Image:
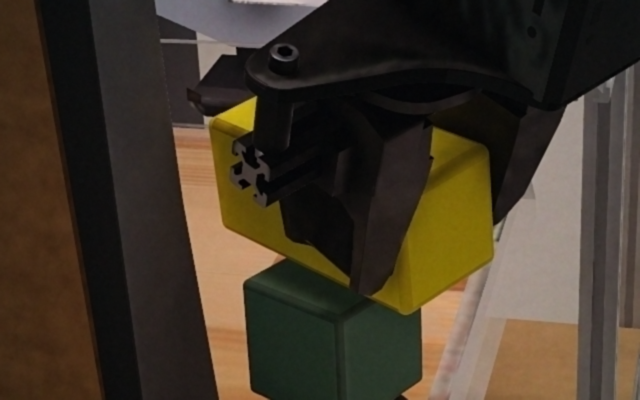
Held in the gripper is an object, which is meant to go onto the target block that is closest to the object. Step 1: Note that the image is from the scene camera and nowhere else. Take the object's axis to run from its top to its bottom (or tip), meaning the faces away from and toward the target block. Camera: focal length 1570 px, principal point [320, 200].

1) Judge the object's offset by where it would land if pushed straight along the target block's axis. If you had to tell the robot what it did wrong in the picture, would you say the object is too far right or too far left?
I'd say it's too far right.
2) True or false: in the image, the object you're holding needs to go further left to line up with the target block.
True
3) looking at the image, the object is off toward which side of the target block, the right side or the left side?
the right side
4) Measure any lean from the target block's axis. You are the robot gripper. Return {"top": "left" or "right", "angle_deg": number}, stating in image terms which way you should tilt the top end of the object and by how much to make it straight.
{"top": "right", "angle_deg": 3}
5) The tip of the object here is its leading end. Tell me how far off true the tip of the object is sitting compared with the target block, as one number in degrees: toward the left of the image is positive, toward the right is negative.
-3°
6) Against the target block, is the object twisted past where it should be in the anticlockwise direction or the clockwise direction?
clockwise
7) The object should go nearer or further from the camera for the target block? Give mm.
Nearer, 1.8 mm.
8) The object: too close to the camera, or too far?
Too far
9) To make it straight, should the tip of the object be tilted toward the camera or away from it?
The tip should be tilted 4° toward the camera.
